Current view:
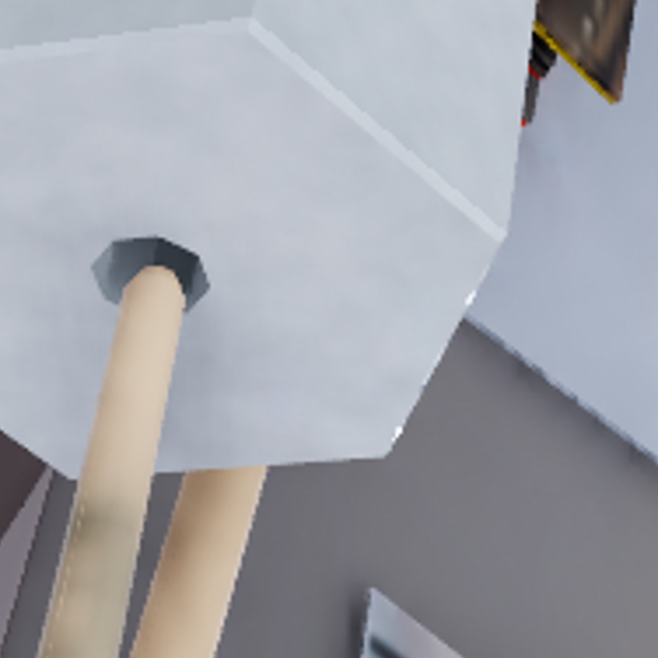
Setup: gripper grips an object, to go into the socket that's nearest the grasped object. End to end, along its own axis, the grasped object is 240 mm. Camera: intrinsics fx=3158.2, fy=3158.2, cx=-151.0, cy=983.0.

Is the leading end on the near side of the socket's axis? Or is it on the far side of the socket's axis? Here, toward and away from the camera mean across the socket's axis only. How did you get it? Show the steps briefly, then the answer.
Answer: Leading end at (158, 277), socket at (150, 277)
Gap along the axis ≈ 2.0 mm
Pushed straight in, it lands at (163, 247)
Its miss has a component of 31.0 px to the near side
Scale that way ≈ 12.98 px/mm
Offset = 31.0 / 12.98 = 2.4 mm
=> Near side
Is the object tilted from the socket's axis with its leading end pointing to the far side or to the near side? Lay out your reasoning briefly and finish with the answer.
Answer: If it were straight, the object would be seen about 49° from end-on
It's seen about 56° from end-on
Its tail end leans 56 - 49 = 7° to the far side, so its leading end points to the near side
=> Near side
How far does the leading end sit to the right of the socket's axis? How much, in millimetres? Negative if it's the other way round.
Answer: 0.4
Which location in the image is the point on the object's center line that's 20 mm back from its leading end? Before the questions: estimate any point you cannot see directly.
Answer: (86, 613)
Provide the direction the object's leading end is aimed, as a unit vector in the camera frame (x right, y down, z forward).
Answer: [0.21, -0.91, 0.35]
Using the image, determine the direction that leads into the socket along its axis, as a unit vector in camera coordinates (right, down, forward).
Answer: [0.19, -0.86, 0.47]
